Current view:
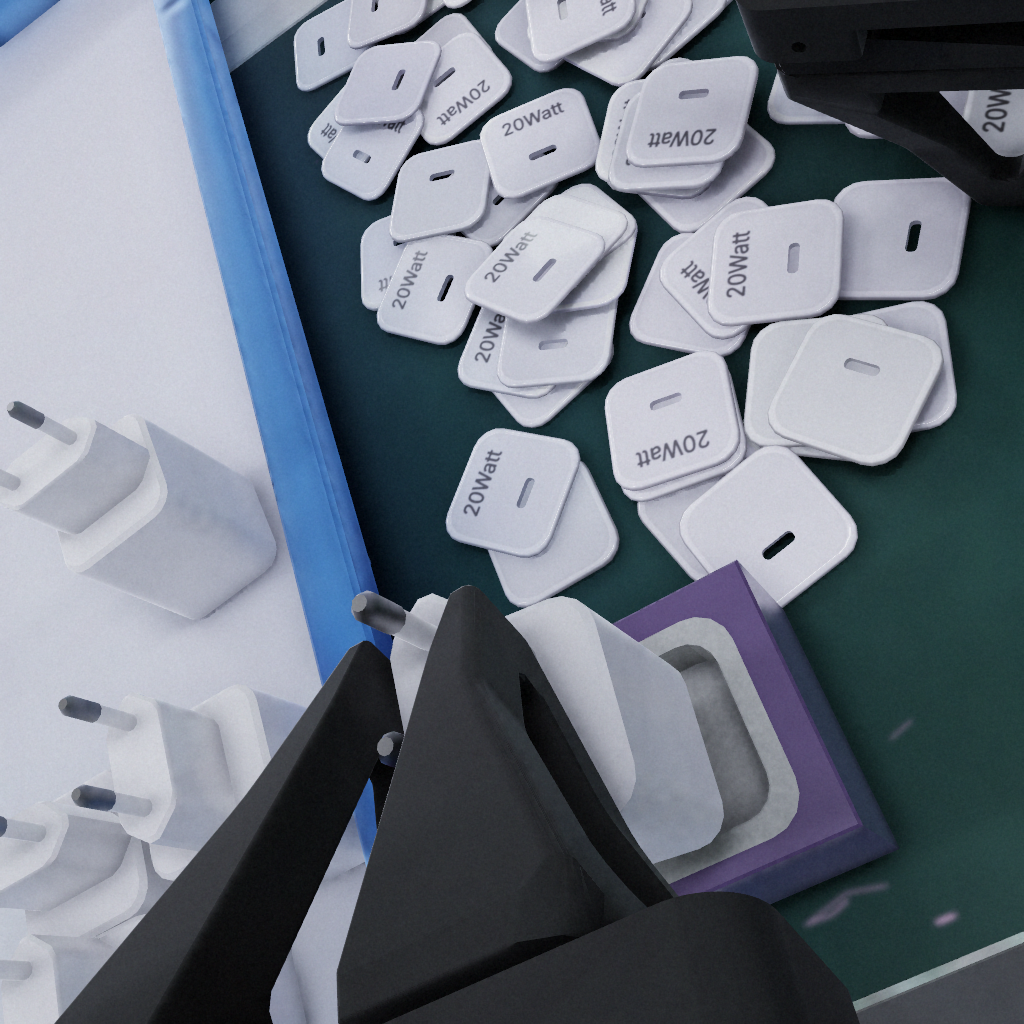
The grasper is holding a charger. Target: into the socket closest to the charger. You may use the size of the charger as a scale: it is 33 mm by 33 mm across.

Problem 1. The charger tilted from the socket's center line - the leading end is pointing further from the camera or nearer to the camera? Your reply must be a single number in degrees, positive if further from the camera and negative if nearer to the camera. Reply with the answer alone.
1

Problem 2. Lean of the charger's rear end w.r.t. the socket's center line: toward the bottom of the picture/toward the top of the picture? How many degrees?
1° down

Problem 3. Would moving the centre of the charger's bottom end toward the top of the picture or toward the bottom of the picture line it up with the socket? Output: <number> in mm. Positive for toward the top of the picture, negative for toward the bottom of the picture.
6

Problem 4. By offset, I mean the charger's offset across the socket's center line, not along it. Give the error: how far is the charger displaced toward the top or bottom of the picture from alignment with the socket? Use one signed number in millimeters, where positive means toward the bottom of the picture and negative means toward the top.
+6 mm

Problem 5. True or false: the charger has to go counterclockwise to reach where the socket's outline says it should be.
True.

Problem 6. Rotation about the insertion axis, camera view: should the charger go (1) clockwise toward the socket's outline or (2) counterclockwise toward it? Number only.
2

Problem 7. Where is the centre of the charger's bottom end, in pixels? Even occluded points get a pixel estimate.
(616, 772)

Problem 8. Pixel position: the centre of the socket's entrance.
(657, 756)

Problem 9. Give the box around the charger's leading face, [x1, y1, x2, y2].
[512, 652, 734, 896]

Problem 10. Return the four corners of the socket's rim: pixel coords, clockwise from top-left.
(547, 711), (704, 632), (781, 805), (607, 884)

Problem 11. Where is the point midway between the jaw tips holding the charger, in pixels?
(436, 643)

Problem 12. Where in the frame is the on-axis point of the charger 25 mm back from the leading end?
(559, 749)

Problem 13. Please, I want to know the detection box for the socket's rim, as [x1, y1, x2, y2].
[547, 632, 781, 884]

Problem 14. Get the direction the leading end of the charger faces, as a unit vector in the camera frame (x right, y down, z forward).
[0.43, 0.33, 0.84]

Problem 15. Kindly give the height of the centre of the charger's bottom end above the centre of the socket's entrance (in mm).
17

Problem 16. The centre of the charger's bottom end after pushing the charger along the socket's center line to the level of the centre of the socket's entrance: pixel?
(650, 787)

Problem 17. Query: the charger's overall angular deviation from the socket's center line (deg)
2
